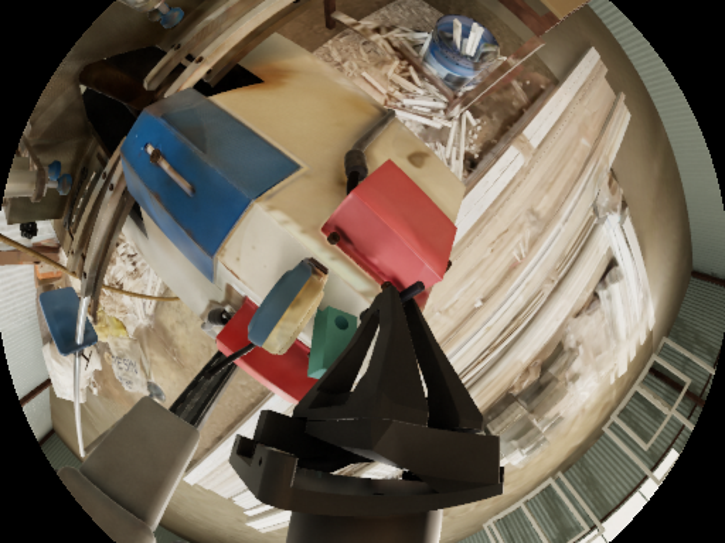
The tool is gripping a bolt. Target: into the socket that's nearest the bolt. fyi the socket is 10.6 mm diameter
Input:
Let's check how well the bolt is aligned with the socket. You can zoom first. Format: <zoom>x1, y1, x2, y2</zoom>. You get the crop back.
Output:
<zoom>290, 250, 440, 400</zoom>
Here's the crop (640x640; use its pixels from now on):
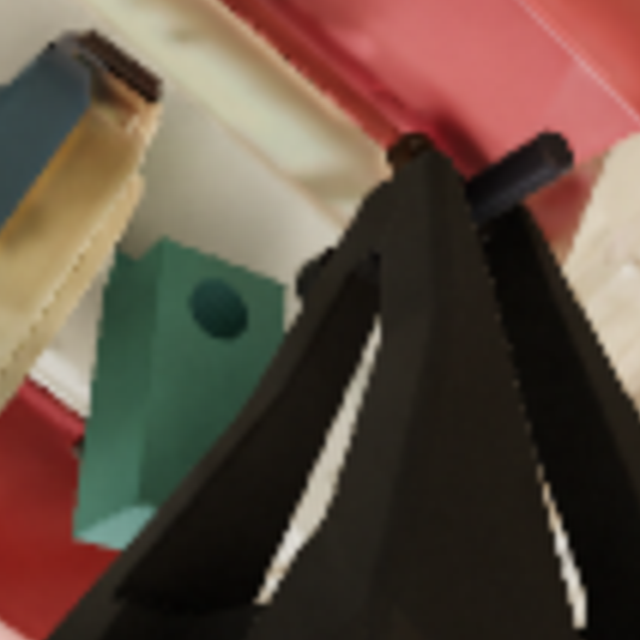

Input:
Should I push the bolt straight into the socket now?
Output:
No. Tilt the bolt's rear end 3° toward the top of the picture and 5° further from the camera, pivoting on its leading end. Move the bolt 6.9 mm toward the top of the picture and 2.1 mm nearer to the camera. Then guide it straight in.

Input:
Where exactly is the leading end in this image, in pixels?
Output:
(322, 291)

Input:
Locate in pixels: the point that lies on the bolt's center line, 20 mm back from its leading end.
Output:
(408, 240)

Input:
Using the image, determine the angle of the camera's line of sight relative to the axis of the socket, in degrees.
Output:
41

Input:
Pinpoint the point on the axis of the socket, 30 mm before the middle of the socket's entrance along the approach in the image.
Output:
(332, 222)

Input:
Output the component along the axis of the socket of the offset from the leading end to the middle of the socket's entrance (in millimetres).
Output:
18.6

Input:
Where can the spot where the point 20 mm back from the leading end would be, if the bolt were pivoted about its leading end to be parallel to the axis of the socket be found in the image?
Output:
(409, 229)

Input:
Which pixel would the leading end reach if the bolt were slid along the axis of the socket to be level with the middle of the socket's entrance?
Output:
(253, 339)
